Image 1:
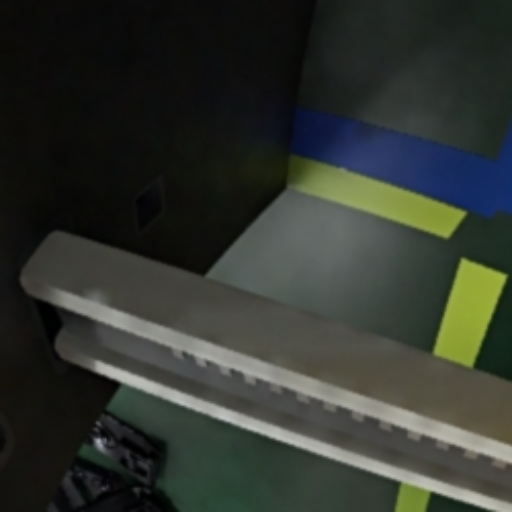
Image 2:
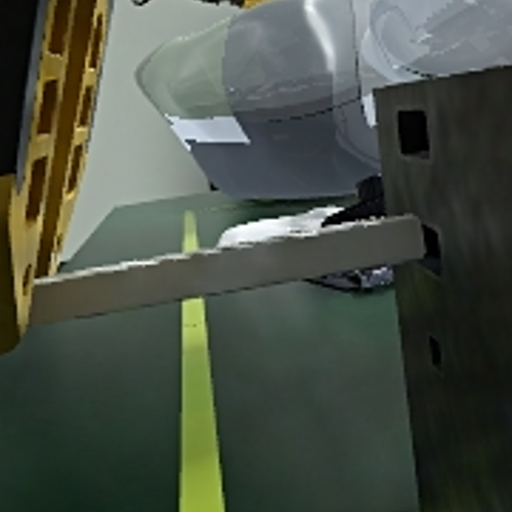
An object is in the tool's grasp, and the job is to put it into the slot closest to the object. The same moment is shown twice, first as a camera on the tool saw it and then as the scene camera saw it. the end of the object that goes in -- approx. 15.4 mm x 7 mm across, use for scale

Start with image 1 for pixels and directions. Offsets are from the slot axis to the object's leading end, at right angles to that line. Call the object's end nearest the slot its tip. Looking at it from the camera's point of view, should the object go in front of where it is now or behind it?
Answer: behind

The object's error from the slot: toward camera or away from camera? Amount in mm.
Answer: Toward camera, 5 mm.

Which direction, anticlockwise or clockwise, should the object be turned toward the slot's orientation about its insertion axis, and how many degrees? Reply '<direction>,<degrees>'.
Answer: clockwise,7.8

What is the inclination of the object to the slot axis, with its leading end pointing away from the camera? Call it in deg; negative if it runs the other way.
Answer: -1.4

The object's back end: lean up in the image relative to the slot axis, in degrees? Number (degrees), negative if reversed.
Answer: 0.9

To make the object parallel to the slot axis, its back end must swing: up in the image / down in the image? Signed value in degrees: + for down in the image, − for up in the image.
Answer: 0.9

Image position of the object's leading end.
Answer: (52, 295)

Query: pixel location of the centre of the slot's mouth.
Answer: (60, 297)

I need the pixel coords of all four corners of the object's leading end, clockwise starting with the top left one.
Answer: (51, 222), (87, 313), (57, 361), (10, 274)

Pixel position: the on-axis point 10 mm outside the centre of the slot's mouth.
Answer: (117, 319)

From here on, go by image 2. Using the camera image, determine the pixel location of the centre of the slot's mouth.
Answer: (424, 246)

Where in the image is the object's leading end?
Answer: (412, 234)

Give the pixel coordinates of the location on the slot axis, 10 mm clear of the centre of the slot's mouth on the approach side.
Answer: (363, 255)

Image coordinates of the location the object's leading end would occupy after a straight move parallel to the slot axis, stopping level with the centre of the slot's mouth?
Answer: (430, 232)

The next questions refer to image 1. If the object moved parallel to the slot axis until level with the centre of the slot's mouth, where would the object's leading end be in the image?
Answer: (37, 289)
